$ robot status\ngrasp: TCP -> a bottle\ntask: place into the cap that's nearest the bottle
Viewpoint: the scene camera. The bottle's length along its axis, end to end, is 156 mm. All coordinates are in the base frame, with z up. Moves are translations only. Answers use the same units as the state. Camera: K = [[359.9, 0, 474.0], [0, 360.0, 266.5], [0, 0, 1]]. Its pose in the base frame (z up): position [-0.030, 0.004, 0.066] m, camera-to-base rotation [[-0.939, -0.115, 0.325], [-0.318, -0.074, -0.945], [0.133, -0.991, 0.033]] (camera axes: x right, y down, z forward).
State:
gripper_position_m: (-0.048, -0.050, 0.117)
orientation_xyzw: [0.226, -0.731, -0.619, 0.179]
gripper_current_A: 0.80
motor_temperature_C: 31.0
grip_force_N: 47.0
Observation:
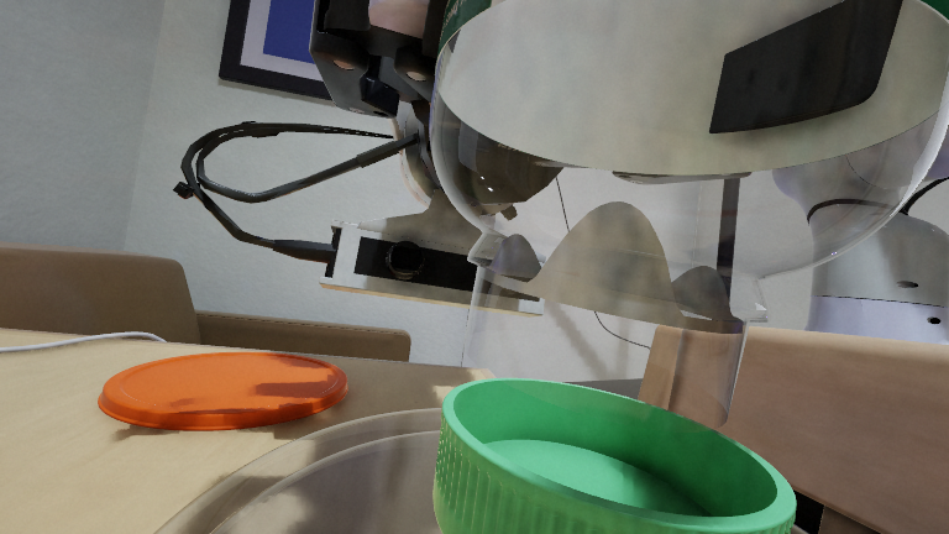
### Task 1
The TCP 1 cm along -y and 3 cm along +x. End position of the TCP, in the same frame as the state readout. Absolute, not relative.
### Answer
(-0.018, -0.060, 0.117)

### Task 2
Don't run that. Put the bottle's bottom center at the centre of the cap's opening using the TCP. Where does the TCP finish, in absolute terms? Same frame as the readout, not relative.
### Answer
(-0.051, -0.047, 0.107)
